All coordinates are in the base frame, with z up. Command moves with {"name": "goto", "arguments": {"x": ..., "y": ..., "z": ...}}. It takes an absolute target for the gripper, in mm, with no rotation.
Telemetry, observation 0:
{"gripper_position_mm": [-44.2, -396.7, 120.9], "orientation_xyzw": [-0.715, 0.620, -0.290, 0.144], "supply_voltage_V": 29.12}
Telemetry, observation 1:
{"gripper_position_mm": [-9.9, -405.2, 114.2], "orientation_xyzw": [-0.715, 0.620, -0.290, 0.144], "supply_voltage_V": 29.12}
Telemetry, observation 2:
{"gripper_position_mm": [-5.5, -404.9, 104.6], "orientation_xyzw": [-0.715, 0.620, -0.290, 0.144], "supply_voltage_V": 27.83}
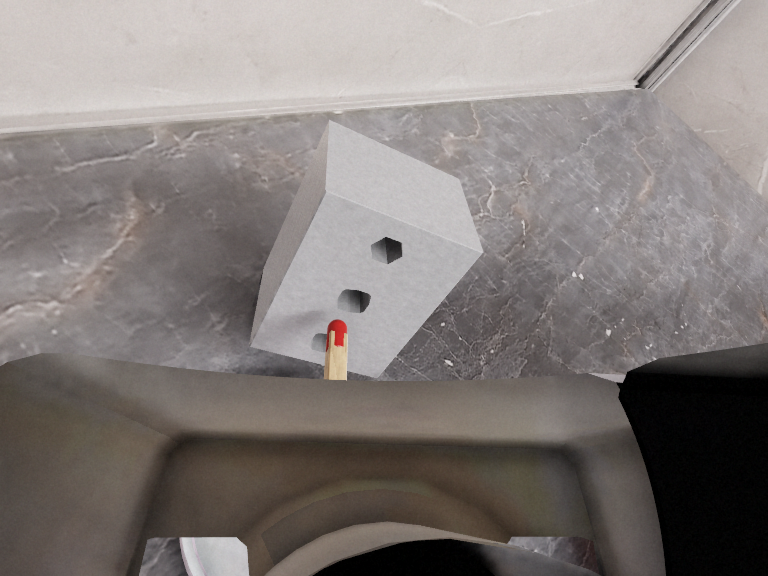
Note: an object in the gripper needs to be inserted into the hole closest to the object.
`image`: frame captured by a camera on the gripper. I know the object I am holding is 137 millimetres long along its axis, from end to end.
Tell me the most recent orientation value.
[-0.715, 0.620, -0.290, 0.144]
